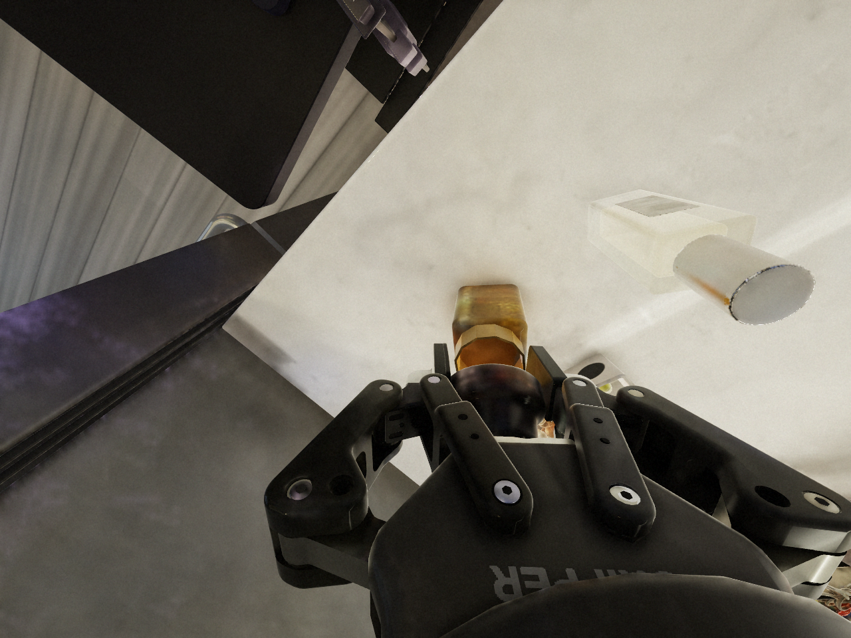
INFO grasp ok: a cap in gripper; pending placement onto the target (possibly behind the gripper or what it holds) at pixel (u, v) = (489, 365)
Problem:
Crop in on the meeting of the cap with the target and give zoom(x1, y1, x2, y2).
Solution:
zoom(420, 310, 580, 470)
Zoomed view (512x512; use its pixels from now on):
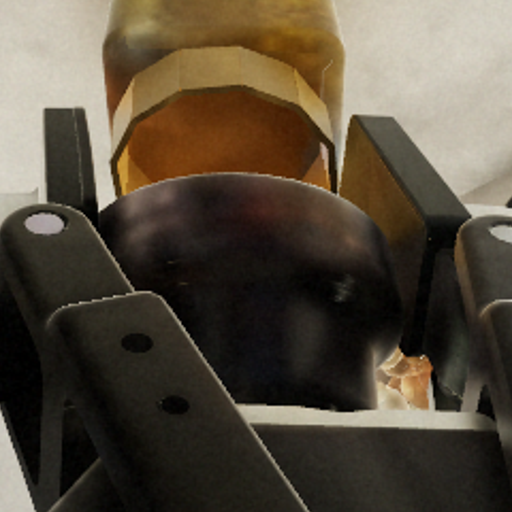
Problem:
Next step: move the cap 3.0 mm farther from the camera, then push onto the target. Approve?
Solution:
No. Swing the cap's tail end 14.7° closer to the camera, pivoting on its leading end. Then make that move, and guide it straight on.
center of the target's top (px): (222, 178)
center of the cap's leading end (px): (227, 252)
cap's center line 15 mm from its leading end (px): (234, 342)
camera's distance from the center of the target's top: 17.7 cm
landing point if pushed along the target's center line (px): (222, 164)
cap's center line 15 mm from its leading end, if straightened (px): (231, 325)
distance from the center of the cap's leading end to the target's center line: 3.0 mm
